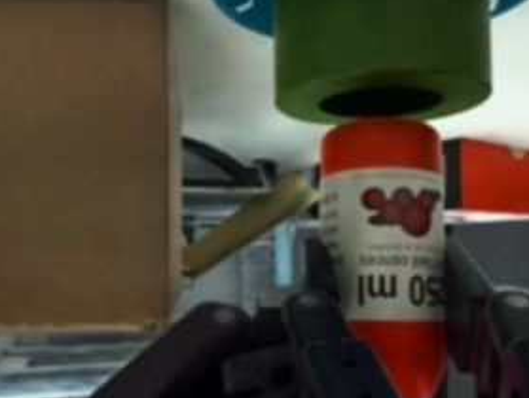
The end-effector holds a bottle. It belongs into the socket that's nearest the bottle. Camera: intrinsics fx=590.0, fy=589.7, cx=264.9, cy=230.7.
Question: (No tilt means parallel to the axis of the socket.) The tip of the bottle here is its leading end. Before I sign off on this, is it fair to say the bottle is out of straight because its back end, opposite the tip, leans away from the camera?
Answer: No
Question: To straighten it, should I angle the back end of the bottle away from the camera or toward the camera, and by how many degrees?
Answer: Away from the camera, 6 degrees
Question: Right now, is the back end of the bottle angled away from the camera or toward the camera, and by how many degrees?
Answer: Toward the camera, 6 degrees
